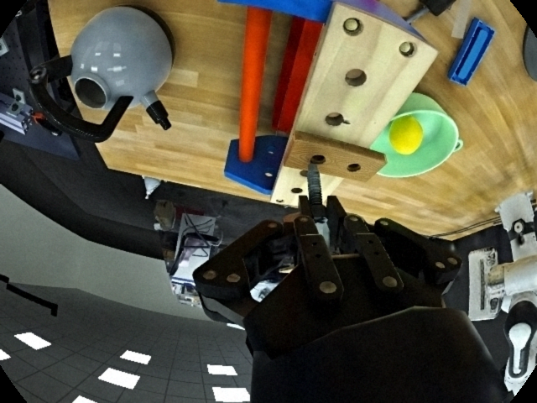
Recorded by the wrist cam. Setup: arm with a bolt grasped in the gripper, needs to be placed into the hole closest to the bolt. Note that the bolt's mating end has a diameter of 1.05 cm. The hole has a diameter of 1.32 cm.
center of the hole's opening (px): (318, 159)
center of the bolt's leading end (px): (312, 165)
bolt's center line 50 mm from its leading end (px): (316, 218)
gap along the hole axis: 1.9 mm
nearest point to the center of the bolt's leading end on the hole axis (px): (318, 161)
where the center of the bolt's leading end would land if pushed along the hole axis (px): (312, 163)
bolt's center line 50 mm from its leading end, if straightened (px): (313, 218)
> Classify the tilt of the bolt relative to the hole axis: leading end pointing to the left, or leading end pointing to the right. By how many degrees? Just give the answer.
left, 3°
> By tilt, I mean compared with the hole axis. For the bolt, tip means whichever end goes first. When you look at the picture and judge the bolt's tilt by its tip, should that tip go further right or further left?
The tip should go further right.
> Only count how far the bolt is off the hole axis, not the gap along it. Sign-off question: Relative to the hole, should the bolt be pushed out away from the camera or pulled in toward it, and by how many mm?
In toward the camera, 5.8 mm
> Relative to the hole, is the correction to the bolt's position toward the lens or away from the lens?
Toward the lens
